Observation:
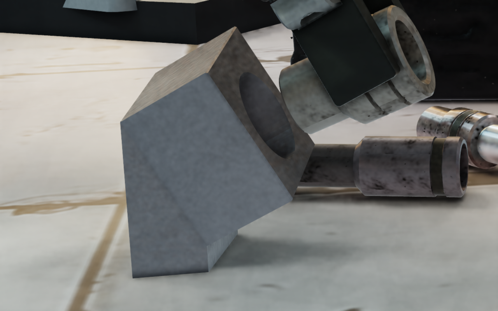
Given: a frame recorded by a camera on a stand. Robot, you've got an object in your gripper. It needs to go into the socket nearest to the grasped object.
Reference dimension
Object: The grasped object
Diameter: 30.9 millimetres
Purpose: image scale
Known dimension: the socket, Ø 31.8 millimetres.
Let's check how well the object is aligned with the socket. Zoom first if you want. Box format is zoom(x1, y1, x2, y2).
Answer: zoom(140, 0, 440, 300)
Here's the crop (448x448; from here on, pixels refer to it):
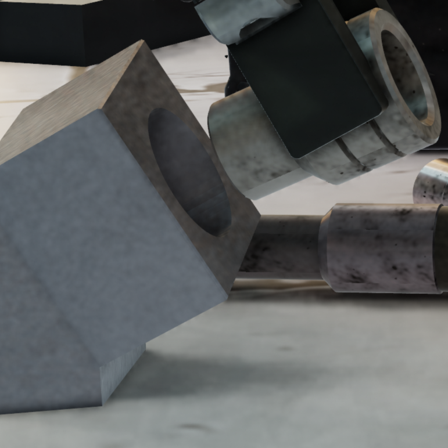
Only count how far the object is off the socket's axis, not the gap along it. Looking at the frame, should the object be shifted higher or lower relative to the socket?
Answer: Higher
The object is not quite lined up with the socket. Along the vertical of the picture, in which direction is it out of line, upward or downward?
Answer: Downward
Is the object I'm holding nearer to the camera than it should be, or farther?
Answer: It's nearer than it should be.
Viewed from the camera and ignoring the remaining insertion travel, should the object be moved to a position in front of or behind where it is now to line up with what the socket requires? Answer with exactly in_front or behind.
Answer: behind
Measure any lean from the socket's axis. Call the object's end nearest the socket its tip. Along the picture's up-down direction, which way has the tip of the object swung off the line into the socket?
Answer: Upward
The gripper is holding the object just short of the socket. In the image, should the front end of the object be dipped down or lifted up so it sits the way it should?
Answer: down
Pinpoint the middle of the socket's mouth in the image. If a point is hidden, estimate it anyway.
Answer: (190, 172)
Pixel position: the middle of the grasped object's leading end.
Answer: (233, 152)
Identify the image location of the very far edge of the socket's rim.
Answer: (211, 160)
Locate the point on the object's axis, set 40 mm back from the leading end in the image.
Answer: (397, 78)
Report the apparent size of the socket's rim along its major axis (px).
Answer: 145 px
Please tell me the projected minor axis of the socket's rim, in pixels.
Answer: 50 px
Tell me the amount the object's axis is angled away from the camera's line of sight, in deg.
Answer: 70°
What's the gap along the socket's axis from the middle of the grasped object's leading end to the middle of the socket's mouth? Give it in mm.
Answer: 11.9 mm
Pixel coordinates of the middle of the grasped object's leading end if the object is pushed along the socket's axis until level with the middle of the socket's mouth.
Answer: (188, 177)
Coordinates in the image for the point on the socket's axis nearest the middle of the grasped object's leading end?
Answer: (235, 147)
